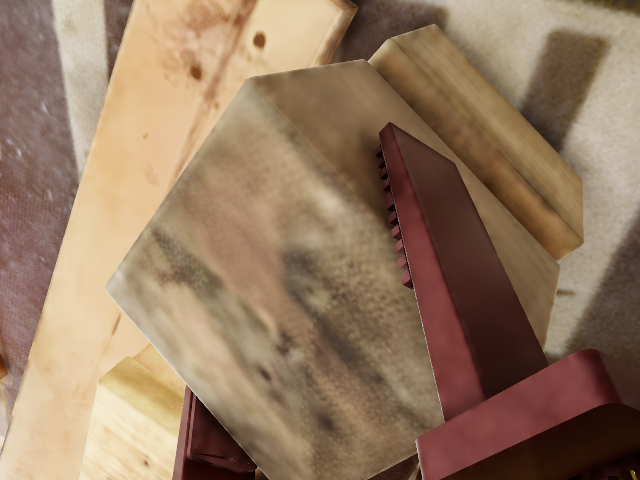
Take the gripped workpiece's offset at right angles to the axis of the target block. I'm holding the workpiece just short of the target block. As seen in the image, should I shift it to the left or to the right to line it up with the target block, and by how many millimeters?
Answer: To the right, 4.3 mm

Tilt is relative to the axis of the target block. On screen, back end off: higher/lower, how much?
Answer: Higher, 3°

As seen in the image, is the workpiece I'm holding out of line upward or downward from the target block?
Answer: downward

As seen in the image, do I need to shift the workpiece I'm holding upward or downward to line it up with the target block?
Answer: upward

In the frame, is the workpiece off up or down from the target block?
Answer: down

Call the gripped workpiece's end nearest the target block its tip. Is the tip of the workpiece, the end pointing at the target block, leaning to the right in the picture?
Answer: Yes
